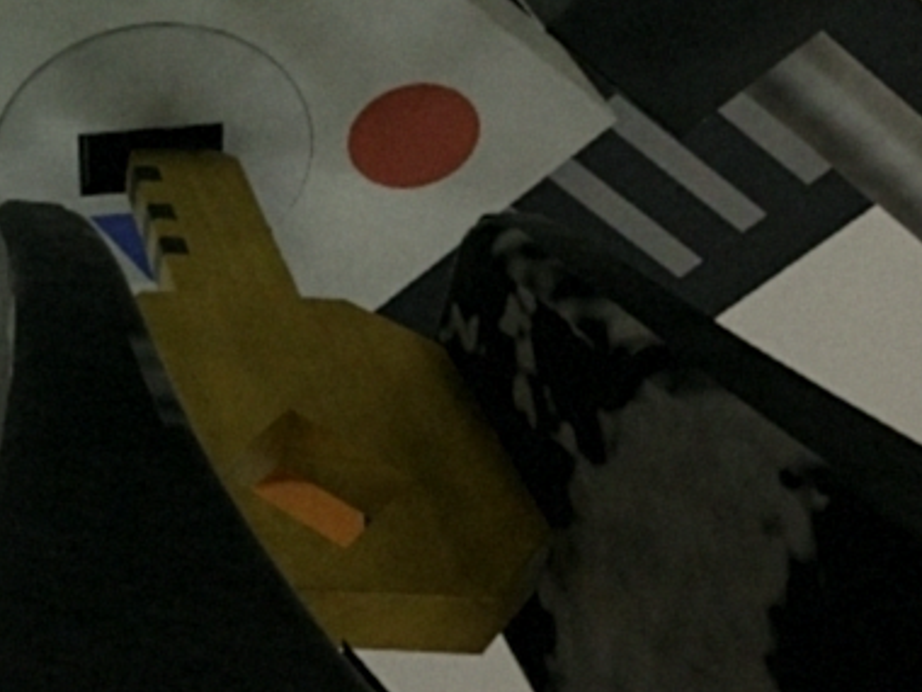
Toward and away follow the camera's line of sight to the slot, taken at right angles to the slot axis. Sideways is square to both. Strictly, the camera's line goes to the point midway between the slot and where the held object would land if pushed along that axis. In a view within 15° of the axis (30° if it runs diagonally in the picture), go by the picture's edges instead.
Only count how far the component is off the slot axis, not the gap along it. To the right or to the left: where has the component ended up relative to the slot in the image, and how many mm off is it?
To the right, 2 mm
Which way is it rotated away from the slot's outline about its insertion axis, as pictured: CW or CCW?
CW
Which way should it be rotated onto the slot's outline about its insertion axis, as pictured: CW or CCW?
CCW
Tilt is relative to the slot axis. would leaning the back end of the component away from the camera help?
yes
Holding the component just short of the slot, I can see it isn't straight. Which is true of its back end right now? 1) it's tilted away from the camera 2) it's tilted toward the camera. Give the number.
2
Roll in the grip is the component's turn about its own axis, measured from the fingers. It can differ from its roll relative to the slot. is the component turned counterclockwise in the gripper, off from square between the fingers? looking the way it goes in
yes
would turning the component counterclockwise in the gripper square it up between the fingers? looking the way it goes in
no
